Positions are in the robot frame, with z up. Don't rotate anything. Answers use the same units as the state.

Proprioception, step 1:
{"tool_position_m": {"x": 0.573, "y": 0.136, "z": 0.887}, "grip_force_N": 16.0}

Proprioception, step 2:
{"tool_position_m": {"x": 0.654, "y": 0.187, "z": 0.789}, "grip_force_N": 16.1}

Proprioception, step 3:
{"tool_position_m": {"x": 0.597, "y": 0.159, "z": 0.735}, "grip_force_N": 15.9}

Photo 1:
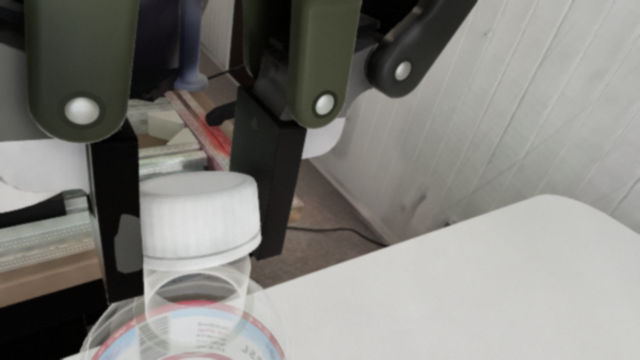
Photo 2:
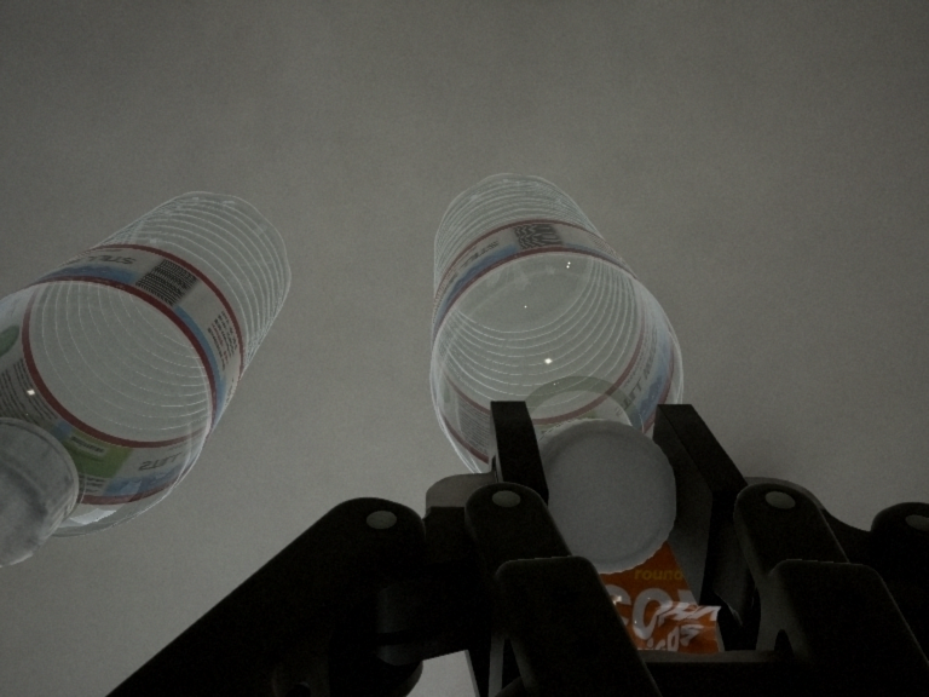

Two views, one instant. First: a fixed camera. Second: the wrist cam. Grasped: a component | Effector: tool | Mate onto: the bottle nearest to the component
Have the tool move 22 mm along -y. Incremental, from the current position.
{"x": 0.000, "y": -0.022, "z": 0.000}
